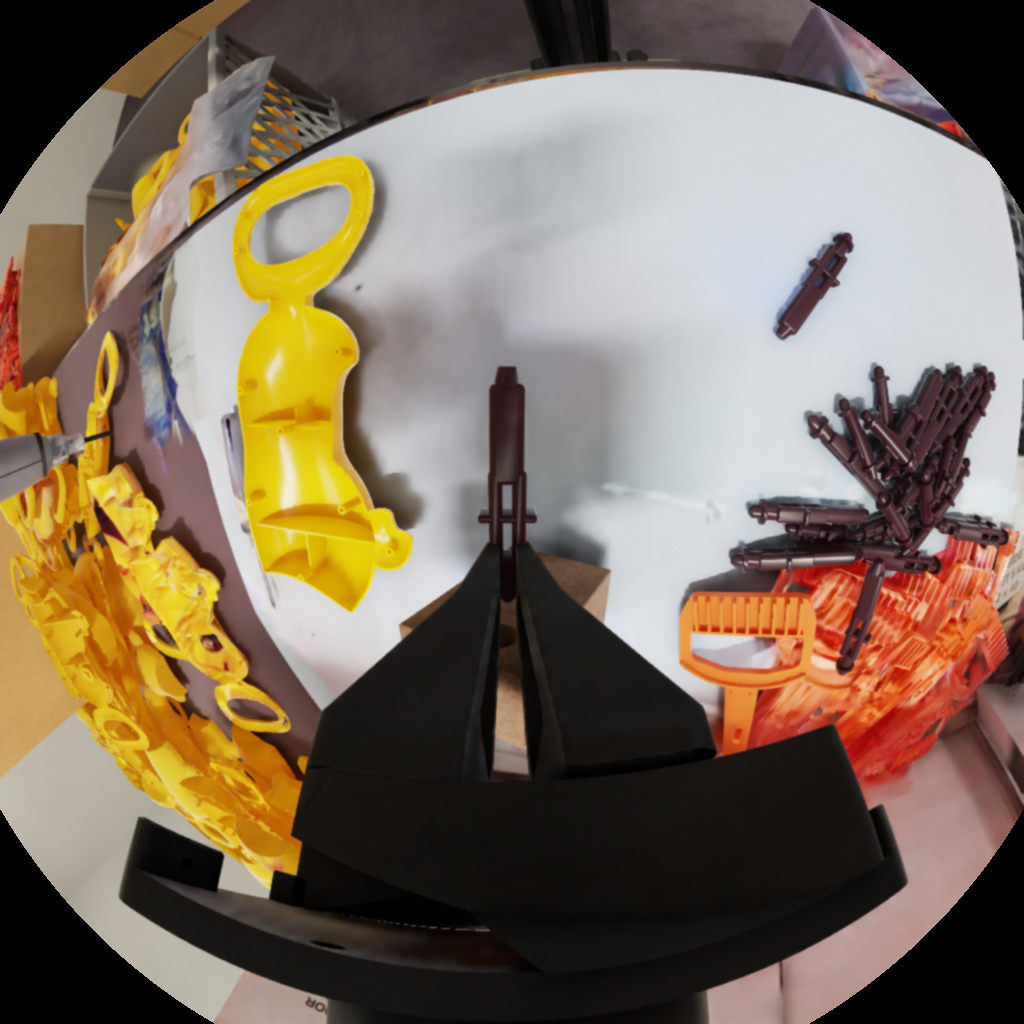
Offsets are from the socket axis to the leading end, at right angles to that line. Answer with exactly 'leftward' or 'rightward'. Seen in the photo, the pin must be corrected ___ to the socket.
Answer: leftward
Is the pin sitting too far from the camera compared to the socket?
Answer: No
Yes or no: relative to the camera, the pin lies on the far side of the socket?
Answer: No
